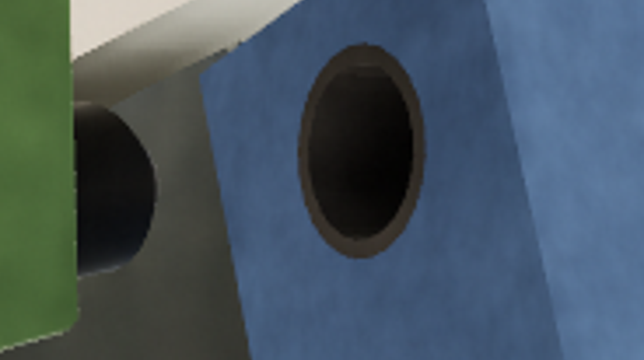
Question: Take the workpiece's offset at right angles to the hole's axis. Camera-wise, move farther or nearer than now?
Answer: Nearer
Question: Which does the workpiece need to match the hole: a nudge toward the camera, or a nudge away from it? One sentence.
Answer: It needs a nudge toward the camera.
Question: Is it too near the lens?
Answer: No
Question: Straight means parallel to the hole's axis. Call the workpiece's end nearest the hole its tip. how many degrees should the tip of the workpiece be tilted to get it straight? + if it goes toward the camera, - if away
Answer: +14°
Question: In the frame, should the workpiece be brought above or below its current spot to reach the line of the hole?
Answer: Above
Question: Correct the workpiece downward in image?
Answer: No
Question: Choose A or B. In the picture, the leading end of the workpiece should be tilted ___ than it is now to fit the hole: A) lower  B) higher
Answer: A
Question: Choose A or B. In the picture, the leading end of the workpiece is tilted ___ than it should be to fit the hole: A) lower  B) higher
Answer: B
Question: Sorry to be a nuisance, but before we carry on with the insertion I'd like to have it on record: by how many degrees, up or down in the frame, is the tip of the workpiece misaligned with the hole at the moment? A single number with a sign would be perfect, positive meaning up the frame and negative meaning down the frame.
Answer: +8°
